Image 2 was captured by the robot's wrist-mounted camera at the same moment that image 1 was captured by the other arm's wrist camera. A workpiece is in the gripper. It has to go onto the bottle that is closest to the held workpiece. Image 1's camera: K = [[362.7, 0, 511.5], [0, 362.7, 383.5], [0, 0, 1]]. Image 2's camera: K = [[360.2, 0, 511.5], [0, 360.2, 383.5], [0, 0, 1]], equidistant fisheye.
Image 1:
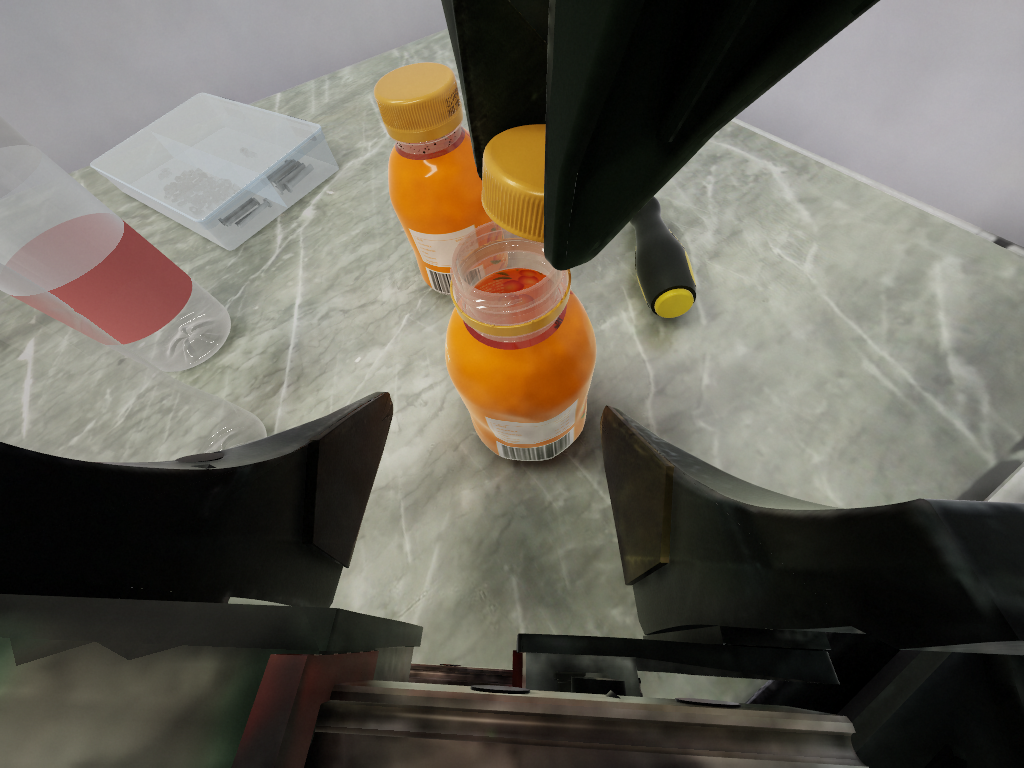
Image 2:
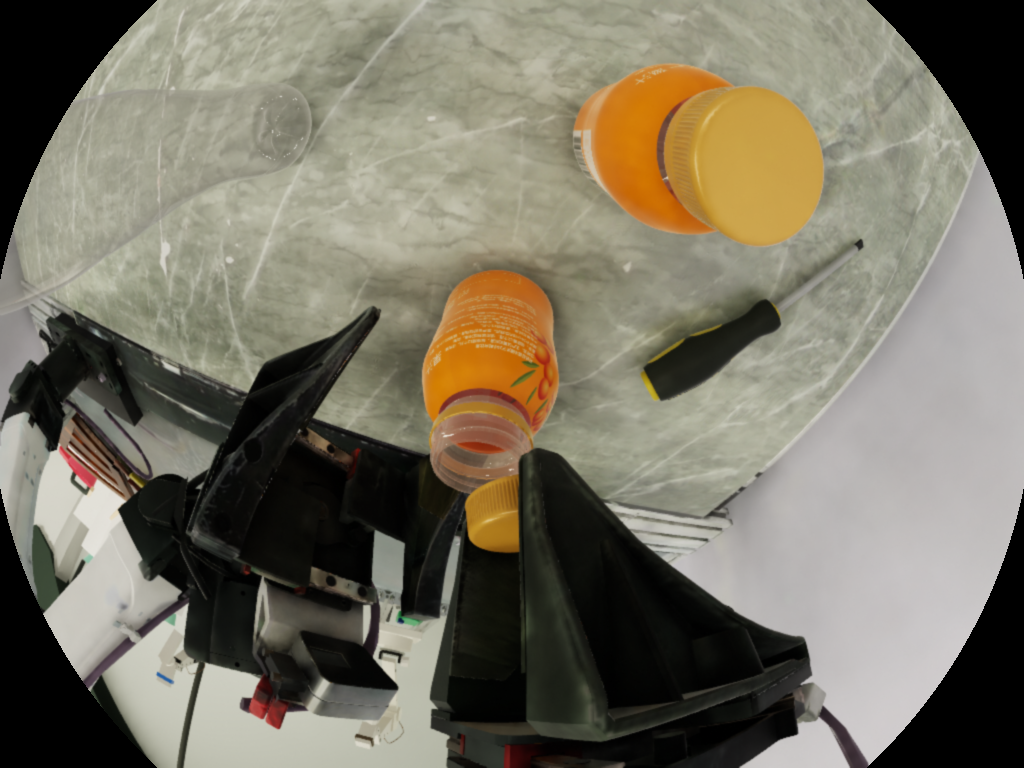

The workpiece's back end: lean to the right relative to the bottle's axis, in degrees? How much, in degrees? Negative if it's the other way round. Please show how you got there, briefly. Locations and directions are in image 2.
Leading end at x=521, y=501
10 mm back along its center line: x=525, y=526
If it were straight, that would be at x=520, y=526
The difference has a component of 5.1 px to the right
At about 2.91 px/mm, that's 5.1 / 2.91 = 1.8 mm
Its back end leans asin(1.8 / 10) = 10° that way, so its leading end points to the left
=> 10
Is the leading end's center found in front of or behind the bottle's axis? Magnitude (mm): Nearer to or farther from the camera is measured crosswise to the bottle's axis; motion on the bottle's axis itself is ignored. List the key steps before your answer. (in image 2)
Image 2: leading end at x=521, y=501, bottle at x=477, y=470
Image 1: leading end at x=550, y=202, bottle at x=506, y=254
Let g be the gap along the axis, d the offset away from image 2's camera, and s the offset to the right in image 2
s ≈ 16.6 mm
In image 2 it looks 9.4 mm out along the axis: 0.81 g + 0.59 d - 0.05 s = 9.4
In image 1 it looks 12.4 mm out along the axis: 0.75 g - 0.48 d + 0.45 s = 12.4
Solving: g = 9.4 mm, d = 4.4 mm
=> behind, 4.4 mm
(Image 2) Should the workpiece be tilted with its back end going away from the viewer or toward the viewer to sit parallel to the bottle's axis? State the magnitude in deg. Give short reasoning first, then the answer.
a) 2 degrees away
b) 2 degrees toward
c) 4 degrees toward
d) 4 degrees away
Leading end at x=521, y=501
10 mm back along its center line: x=525, y=526
If it were straight, that would be at x=520, y=526
The difference has a component of 1.0 px away from the viewer
At about 1.34 px/mm, that's 1.0 / 1.34 = 0.7 mm
Its back end leans asin(0.7 / 10) = 4° that way, so its leading end points toward the viewer
=> c
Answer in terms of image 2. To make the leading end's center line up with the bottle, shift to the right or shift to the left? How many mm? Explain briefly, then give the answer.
Leading end at x=521, y=501, bottle at x=477, y=470
Gap along the axis ≈ 9.3 mm
Pushed straight on, it lands at x=522, y=480
Its miss has a component of 45.1 px to the right
Scale that way ≈ 2.71 px/mm
Offset = 45.1 / 2.71 = 16.6 mm
=> left, 16.6 mm
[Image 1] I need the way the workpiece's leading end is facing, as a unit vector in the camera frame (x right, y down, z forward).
[-0.07, 0.55, 0.83]
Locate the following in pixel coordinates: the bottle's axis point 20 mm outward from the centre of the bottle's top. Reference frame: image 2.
x=471, y=517
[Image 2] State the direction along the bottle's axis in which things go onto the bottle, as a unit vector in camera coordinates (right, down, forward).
[0.04, -0.64, 0.77]
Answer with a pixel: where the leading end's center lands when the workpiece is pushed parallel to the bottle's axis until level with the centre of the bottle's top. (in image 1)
x=550, y=229
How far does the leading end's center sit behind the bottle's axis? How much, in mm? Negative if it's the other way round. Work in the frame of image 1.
9.4
